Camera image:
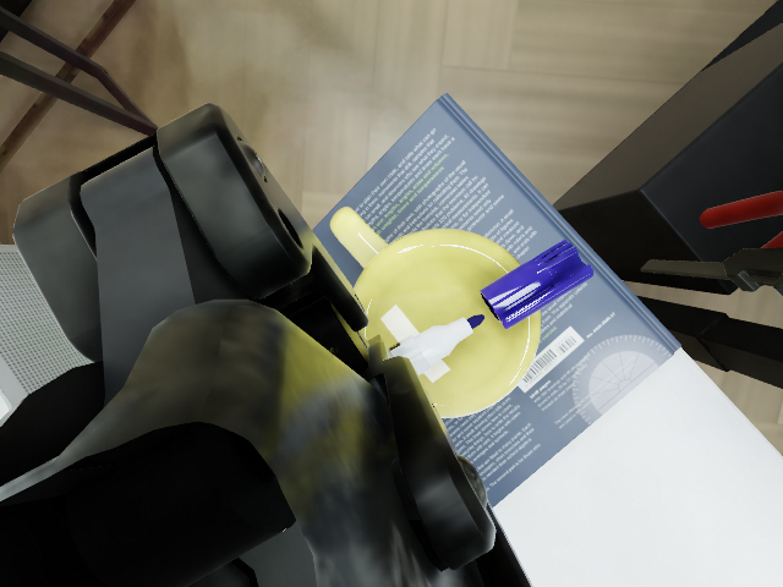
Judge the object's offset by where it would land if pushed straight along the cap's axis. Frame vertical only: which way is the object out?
Toward the bottom
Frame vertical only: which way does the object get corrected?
Toward the top
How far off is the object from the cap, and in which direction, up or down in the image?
2.0 mm down
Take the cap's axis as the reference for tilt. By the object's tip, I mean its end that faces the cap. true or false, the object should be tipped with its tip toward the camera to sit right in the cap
true
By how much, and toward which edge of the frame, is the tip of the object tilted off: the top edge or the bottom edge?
2° toward the bottom edge
